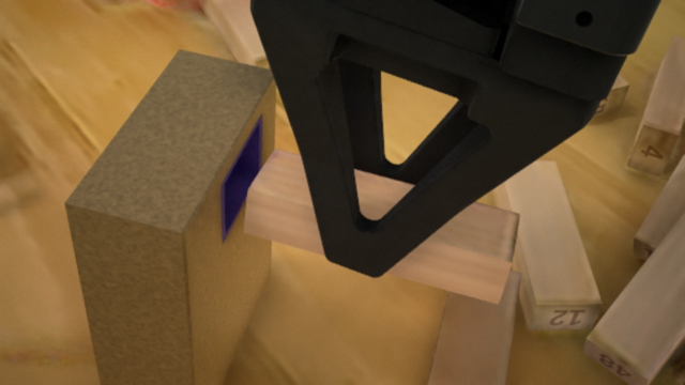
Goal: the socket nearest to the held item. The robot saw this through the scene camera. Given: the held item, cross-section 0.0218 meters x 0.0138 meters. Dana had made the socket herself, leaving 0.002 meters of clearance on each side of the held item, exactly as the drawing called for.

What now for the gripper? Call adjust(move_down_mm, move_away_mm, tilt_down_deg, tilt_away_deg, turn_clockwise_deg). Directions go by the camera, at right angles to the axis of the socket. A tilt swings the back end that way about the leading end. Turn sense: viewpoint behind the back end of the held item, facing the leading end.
adjust(-1.9, -0.7, -2, 0, -9)
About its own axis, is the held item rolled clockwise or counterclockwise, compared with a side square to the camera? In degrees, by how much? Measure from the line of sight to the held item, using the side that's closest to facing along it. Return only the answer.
Counterclockwise, 36°
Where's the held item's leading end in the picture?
(258, 189)
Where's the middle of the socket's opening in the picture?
(242, 177)
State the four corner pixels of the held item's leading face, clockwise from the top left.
(274, 147), (269, 188), (242, 232), (246, 189)
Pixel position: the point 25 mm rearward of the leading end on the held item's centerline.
(351, 214)
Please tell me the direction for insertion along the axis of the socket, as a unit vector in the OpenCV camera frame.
[-0.96, -0.23, 0.14]
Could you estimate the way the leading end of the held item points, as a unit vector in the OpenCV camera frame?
[-0.96, -0.26, 0.13]
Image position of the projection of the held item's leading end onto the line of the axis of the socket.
(260, 181)
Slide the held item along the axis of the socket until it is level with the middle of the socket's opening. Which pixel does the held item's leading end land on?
(241, 184)
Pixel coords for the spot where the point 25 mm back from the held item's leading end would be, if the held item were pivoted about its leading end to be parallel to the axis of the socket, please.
(352, 212)
